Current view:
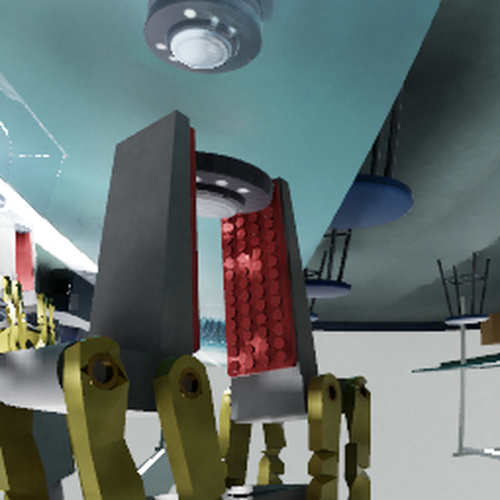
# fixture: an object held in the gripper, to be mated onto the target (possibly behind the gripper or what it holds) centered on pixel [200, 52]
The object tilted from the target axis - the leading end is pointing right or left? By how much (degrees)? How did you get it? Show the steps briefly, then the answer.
Leading end at (209, 176)
10 mm back along its center line: (204, 210)
If it were straight, that would be at (206, 209)
The difference has a component of 2.1 px left
At about 3.64 px/mm, that's 2.1 / 3.64 = 0.6 mm
Its tail end leans asin(0.6 / 10) = 3° that way, so its leading end points right
Final answer: right, 3 degrees
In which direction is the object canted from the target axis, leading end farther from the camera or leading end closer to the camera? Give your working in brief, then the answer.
Leading end at (209, 176)
10 mm back along its center line: (204, 210)
If it were straight, that would be at (206, 209)
The difference has a component of 0.6 px farther from the camera
At about 1.16 px/mm, that's 0.6 / 1.16 = 0.5 mm
Its tail end leans asin(0.5 / 10) = 3° that way, so its leading end points closer to the camera
Final answer: closer
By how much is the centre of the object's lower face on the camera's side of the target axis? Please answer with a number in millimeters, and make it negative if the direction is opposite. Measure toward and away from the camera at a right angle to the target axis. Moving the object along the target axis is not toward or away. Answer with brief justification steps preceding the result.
Leading end at (209, 176), target at (200, 52)
Gap along the axis ≈ 34.6 mm
Pushed straight on, it lands at (220, 74)
Its miss has a component of 19.2 px farther from the camera
Scale that way ≈ 1.87 px/mm
Offset = 19.2 / 1.87 = 10.3 mm
Final answer: -10.3
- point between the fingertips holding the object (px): (208, 172)
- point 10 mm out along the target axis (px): (196, 80)
